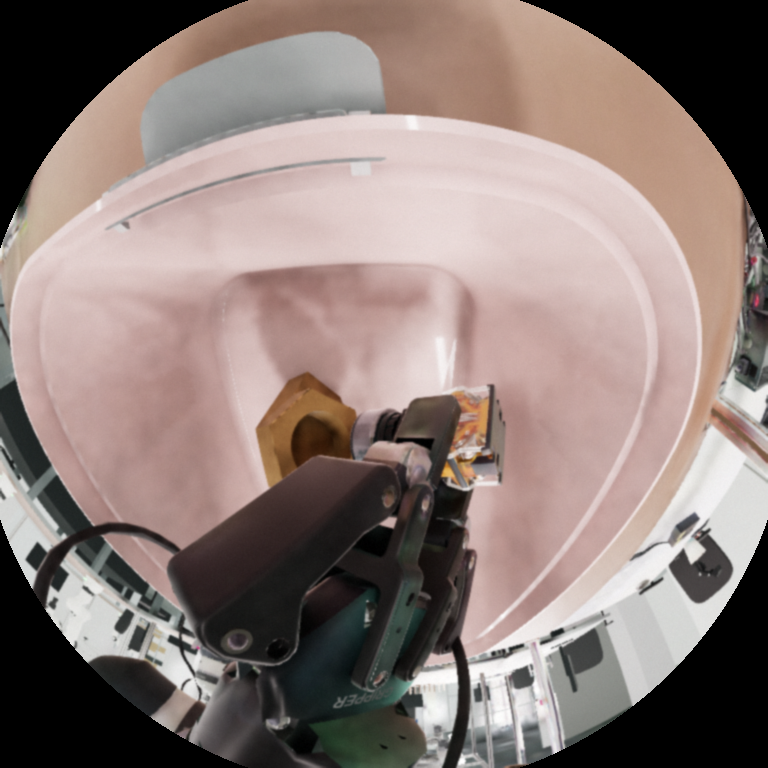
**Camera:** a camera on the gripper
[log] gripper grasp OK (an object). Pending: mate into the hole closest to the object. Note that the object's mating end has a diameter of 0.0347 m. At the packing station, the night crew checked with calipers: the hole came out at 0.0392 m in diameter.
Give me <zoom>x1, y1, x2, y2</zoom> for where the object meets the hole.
<zoom>160, 240, 530, 610</zoom>
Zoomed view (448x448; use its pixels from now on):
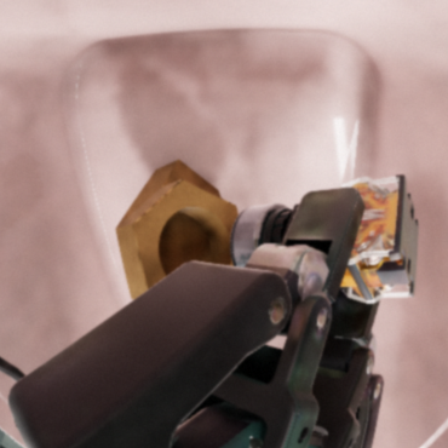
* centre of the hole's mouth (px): (197, 250)
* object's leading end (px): (252, 246)
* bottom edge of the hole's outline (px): (202, 293)
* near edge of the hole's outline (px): (158, 252)
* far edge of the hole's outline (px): (231, 247)
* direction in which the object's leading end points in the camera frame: [-0.83, 0.15, 0.53]
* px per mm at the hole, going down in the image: 2.2
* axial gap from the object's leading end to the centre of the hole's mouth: 20.1 mm
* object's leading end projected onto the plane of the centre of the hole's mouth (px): (224, 248)
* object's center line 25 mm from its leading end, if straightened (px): (296, 241)

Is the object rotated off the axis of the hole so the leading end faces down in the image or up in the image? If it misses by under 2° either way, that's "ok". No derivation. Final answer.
up

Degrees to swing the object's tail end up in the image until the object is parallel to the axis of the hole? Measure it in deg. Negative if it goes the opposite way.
3

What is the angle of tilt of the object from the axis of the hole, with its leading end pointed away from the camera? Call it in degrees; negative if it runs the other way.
-11

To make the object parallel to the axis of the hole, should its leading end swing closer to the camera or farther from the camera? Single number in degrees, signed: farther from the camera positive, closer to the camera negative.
11

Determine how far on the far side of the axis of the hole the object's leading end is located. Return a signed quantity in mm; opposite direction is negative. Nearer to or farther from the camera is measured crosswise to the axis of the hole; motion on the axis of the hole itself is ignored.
14.9

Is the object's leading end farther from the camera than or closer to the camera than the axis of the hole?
farther
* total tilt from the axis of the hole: 12°
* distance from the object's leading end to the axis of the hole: 14.9 mm
